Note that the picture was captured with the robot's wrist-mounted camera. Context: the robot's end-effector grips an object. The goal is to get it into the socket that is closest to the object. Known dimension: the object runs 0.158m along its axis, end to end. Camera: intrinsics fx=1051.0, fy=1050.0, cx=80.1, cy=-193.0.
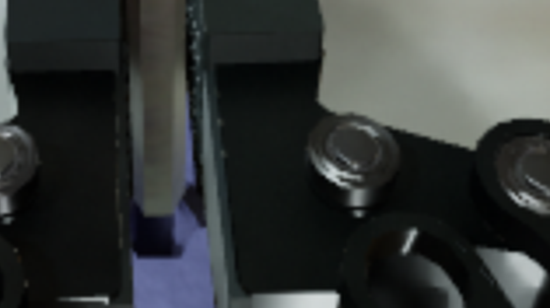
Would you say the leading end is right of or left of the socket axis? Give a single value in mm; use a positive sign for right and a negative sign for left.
-0.1

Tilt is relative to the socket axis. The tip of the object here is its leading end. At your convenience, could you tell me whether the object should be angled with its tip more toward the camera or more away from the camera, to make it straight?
Toward

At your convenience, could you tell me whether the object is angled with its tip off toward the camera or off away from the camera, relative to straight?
Away

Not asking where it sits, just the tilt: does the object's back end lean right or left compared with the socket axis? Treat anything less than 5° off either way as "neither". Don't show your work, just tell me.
neither

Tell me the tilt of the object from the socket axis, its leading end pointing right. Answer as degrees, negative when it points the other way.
1
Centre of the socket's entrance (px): (157, 223)
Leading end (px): (157, 196)
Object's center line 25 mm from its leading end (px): (155, 29)
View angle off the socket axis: 33°
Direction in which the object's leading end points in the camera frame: [0.05, 0.77, 0.63]
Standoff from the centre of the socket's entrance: 4.3 mm
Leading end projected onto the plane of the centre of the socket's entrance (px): (156, 222)
